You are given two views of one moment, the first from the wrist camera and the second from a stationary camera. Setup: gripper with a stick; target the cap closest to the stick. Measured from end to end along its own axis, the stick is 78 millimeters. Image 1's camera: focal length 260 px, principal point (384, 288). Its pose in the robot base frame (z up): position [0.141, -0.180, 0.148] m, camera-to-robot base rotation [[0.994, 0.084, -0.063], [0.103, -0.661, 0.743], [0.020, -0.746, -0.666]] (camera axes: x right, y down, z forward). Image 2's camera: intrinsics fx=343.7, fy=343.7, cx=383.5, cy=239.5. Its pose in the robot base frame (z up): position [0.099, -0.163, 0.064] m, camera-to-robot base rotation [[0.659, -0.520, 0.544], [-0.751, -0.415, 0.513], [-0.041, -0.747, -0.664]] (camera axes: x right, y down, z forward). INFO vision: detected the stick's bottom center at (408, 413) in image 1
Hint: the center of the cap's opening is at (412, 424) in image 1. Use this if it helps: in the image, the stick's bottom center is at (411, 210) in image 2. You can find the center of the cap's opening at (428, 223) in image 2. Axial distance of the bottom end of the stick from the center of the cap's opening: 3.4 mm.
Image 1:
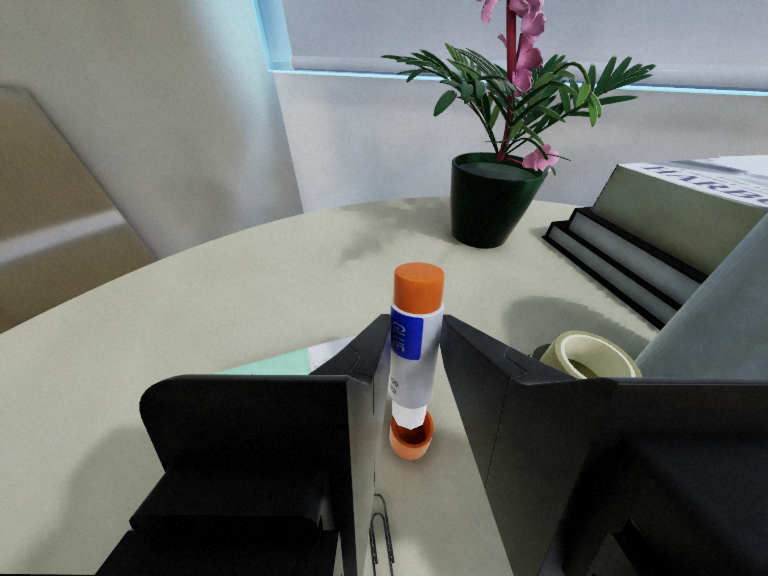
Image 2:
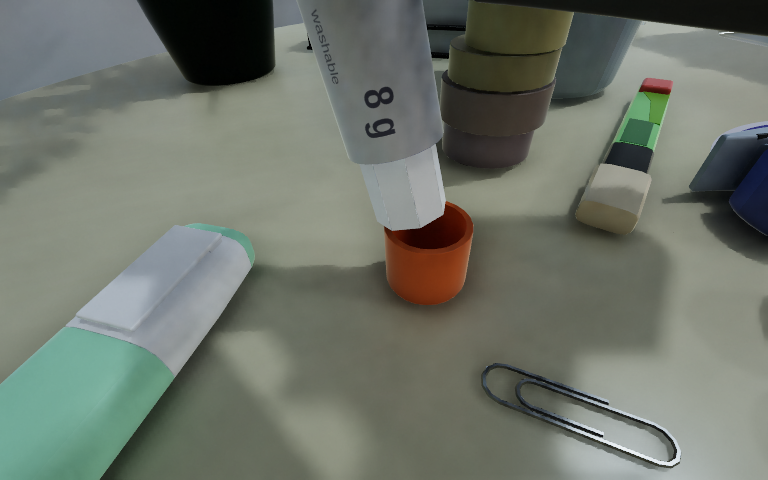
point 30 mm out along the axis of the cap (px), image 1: (418, 396)
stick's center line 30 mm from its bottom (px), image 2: (378, 76)
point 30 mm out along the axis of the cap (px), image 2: (435, 95)
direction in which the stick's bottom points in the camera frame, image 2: [0.25, 0.80, 0.54]
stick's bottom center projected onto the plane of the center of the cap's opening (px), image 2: (411, 221)
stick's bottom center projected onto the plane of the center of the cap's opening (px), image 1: (408, 416)

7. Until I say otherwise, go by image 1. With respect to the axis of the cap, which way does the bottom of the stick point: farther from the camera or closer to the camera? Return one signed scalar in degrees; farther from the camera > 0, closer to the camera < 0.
-14

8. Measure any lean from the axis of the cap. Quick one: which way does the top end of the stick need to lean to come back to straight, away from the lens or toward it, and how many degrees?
Toward the lens, 14°

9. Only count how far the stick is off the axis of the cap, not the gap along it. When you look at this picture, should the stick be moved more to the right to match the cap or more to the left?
right

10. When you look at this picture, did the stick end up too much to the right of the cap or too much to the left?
left

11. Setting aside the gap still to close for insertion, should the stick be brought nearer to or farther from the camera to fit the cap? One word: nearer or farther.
nearer

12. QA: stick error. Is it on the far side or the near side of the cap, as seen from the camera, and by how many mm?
Far side, 3.1 mm

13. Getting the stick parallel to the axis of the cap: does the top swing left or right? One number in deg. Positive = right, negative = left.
5

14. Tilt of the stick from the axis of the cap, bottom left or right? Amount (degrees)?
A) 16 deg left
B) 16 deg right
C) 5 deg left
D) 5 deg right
D

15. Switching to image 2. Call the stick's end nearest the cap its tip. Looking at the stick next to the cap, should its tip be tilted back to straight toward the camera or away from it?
Its tip should be tilted back away from the camera.
